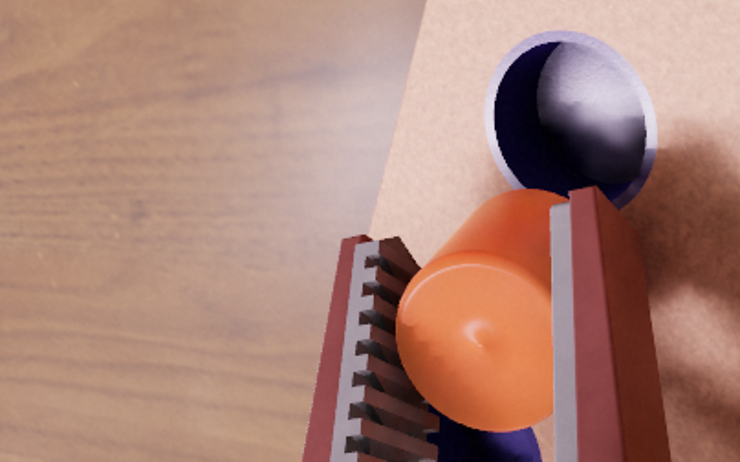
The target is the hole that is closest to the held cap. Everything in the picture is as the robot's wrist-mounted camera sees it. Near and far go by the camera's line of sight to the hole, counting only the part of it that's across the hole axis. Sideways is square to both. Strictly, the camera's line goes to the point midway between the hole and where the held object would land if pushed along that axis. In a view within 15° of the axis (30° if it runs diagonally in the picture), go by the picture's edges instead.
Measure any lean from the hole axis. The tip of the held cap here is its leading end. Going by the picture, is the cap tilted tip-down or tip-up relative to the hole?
tip-up
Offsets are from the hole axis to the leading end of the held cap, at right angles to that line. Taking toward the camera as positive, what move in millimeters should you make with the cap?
16.1 mm
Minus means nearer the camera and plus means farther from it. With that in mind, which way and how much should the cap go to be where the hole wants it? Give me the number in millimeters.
-16.1 mm
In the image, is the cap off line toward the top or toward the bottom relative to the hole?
Toward the bottom
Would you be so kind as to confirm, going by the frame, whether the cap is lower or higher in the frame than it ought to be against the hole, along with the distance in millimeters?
Lower, 16.6 mm
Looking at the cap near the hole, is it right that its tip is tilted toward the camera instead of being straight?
No
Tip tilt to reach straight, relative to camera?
9° toward the camera.
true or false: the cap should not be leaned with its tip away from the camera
true
